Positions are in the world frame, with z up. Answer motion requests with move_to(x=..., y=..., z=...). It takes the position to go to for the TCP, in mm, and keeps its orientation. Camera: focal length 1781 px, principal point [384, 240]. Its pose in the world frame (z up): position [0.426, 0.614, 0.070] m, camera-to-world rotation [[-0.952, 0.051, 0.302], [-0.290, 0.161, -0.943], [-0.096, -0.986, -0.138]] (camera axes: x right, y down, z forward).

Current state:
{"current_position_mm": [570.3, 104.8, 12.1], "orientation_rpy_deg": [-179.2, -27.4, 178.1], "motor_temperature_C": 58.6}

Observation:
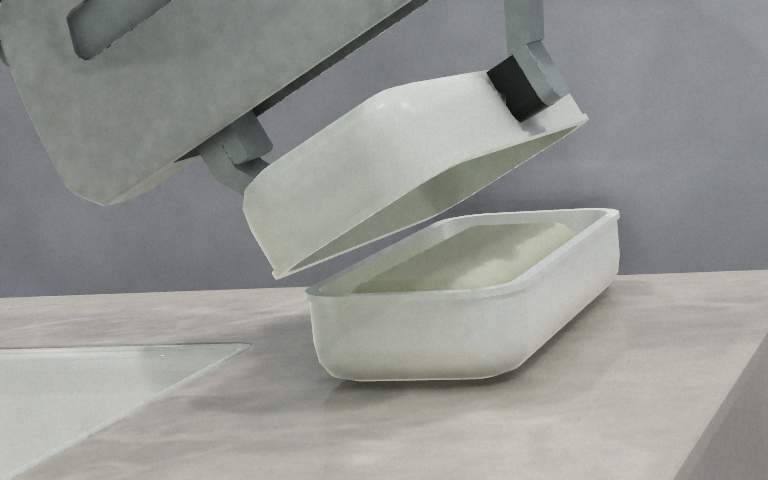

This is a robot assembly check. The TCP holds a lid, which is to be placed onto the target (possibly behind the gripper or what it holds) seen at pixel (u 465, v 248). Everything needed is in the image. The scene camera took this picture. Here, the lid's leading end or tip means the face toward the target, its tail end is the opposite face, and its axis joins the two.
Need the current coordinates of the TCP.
[570.3, 104.8, 12.1]
